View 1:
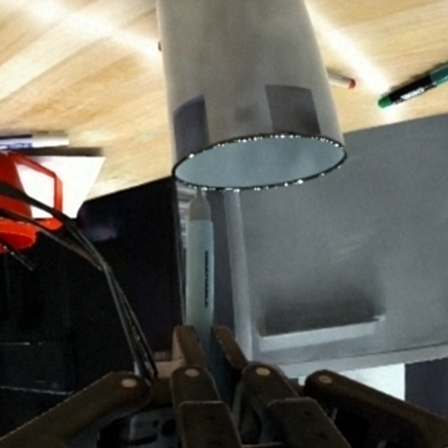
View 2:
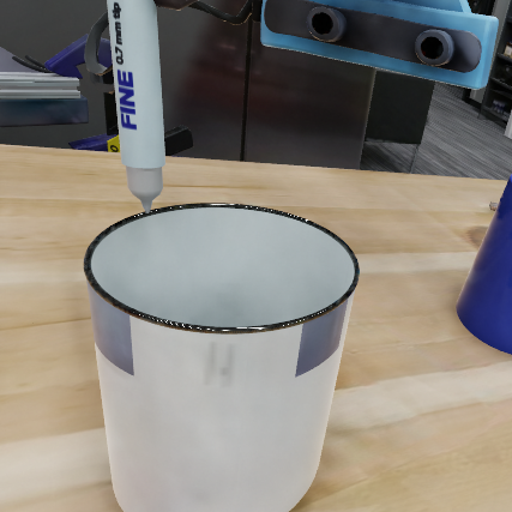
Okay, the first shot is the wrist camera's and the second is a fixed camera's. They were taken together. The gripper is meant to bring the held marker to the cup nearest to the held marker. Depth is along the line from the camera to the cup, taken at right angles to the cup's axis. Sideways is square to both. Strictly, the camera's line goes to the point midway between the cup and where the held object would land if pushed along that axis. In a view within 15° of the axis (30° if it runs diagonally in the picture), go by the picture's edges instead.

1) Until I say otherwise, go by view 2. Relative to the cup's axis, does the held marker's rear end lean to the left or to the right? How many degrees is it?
3° left
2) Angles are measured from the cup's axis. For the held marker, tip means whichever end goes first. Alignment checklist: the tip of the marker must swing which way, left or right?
left
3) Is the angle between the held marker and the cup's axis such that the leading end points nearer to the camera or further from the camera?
nearer
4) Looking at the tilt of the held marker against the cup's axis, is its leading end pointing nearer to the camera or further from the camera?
nearer
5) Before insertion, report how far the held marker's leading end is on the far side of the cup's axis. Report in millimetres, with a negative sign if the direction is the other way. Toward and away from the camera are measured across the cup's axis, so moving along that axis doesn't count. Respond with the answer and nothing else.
12
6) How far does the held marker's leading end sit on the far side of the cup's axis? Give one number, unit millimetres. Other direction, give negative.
12
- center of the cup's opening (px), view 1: [260, 167]
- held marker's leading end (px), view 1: [198, 187]
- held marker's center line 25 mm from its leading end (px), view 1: [199, 248]
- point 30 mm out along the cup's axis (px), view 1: [268, 239]
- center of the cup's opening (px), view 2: [235, 255]
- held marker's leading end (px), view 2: [147, 212]
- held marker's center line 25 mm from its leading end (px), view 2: [140, 125]
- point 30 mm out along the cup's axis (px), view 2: [241, 160]
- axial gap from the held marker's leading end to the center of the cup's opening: 7 mm
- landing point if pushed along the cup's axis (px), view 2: [148, 233]
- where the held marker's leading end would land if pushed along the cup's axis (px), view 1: [197, 172]
